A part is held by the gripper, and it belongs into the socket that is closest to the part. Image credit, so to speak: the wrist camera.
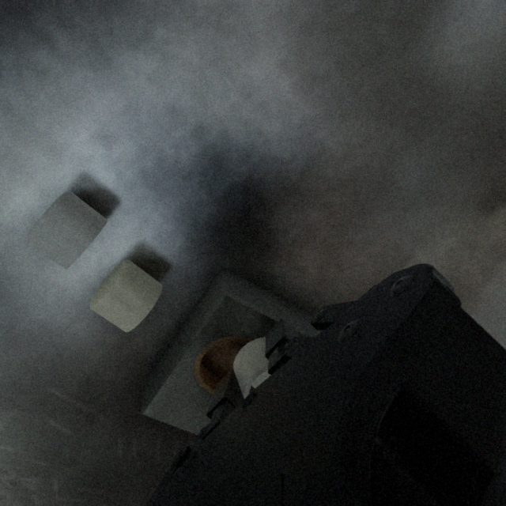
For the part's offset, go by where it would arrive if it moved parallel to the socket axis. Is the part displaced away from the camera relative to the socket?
No
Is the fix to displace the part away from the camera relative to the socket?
Yes
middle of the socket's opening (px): (232, 367)
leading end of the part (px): (261, 360)
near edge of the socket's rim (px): (226, 340)
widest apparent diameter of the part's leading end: 59 px
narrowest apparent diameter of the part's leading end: 46 px
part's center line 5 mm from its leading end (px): (265, 370)
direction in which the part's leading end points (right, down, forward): [-0.27, -0.36, 0.89]
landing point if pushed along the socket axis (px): (259, 354)
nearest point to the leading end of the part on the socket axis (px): (233, 374)
